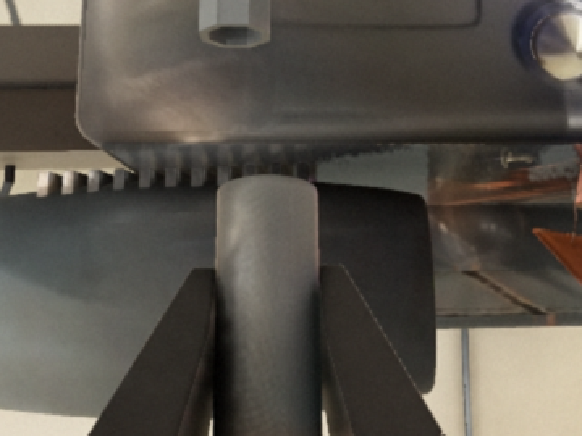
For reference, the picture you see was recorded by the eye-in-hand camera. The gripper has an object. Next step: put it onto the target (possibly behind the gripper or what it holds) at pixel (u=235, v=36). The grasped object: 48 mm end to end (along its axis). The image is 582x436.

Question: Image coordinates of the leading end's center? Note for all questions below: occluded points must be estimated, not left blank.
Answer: (267, 193)
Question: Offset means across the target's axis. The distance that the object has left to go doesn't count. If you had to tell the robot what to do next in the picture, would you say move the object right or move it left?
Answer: I'd say move it left.
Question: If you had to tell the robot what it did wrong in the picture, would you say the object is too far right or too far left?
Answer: I'd say it's too far right.
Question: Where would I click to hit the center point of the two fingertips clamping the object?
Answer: (276, 275)
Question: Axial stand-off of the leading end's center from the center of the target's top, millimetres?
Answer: 27.4 mm
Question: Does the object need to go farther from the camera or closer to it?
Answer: Closer to the camera, by 2.5 mm.
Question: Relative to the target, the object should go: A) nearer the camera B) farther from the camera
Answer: A
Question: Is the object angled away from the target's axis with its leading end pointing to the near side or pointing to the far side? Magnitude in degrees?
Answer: far side, 13°
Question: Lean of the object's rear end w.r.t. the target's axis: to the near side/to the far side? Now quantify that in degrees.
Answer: near side, 13°
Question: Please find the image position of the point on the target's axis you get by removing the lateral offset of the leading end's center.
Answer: (234, 191)
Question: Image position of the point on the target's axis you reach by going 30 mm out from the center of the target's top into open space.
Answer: (233, 206)
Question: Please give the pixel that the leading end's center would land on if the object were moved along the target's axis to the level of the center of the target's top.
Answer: (267, 41)
